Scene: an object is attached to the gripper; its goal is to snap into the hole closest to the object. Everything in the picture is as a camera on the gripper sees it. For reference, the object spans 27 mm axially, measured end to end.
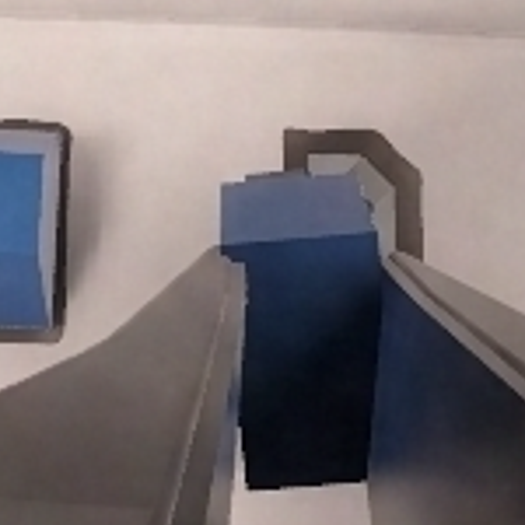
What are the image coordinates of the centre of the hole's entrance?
[352, 235]
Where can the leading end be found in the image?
[292, 252]
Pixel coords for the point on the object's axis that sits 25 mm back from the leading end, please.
[308, 359]
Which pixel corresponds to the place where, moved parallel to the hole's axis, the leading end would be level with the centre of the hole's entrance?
[276, 269]
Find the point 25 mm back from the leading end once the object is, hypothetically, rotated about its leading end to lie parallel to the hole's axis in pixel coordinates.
[339, 205]
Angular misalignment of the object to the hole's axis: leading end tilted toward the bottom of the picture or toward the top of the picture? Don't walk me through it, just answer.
up
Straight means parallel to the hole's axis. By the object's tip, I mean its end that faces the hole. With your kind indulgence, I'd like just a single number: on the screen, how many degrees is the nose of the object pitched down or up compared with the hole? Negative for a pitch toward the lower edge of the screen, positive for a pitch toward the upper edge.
+28°
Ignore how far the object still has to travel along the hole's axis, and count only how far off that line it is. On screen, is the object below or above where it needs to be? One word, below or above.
below
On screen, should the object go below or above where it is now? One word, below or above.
above
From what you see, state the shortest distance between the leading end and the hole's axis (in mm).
9.3 mm
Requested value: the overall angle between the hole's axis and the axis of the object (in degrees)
28 deg
